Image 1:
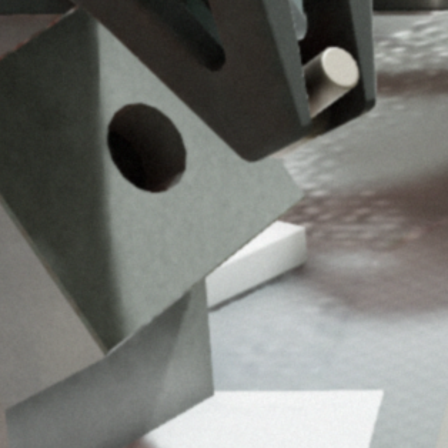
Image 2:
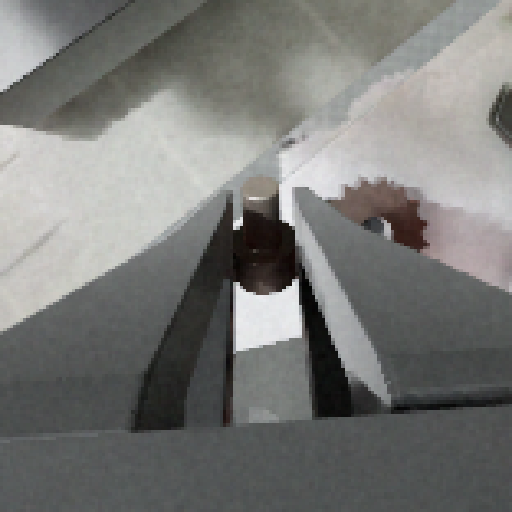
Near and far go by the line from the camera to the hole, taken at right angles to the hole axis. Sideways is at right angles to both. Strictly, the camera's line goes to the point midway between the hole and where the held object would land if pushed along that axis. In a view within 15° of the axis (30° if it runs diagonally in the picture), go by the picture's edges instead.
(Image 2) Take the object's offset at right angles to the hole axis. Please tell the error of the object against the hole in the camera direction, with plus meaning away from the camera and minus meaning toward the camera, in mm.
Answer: +6.7 mm
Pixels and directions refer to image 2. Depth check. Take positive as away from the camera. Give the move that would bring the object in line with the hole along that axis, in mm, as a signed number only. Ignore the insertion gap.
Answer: -6.7
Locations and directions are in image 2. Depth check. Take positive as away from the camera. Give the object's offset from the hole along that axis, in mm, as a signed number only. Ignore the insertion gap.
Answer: +6.7
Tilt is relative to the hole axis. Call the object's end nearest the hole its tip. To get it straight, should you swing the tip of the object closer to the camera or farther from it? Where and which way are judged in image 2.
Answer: closer
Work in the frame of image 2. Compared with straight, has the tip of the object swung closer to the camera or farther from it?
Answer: farther
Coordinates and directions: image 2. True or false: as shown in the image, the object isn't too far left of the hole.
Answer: True
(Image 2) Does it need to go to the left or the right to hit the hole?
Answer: left
